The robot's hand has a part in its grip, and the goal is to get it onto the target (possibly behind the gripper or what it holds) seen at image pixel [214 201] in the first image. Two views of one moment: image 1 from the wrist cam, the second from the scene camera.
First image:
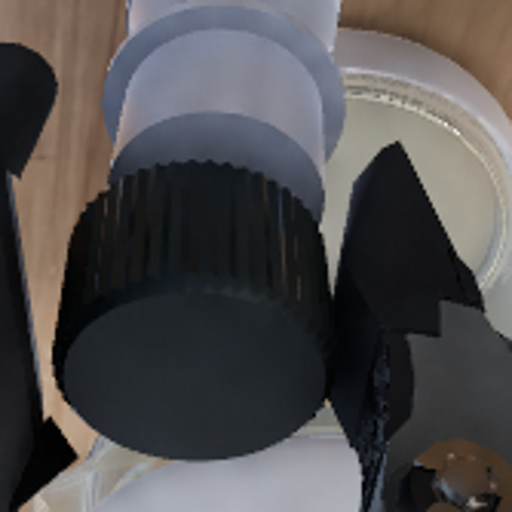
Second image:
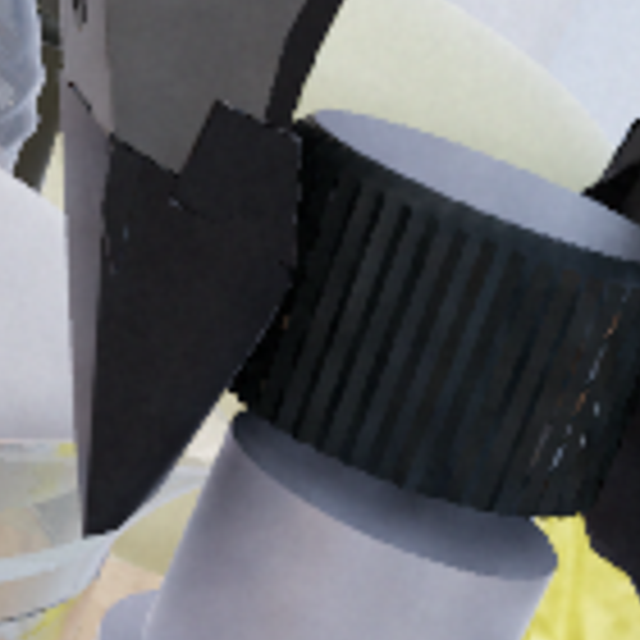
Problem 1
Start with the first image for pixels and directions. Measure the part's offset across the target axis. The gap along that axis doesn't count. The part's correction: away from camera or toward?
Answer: Toward the camera.
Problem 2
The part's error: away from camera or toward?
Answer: Away from the camera.
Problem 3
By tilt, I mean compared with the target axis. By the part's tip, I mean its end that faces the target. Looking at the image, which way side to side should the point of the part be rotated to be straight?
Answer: Right
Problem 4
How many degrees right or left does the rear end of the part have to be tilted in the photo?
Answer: 3° left.
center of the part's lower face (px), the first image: (196, 260)
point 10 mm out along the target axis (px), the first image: (209, 259)
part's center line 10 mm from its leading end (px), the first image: (195, 320)
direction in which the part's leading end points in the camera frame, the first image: [0.03, -0.69, 0.72]
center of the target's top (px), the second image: (397, 489)
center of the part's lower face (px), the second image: (405, 424)
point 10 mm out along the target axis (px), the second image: (453, 367)
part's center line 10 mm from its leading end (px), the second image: (452, 304)
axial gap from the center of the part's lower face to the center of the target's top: 2.8 mm
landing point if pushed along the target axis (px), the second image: (390, 456)
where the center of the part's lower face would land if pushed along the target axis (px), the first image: (198, 245)
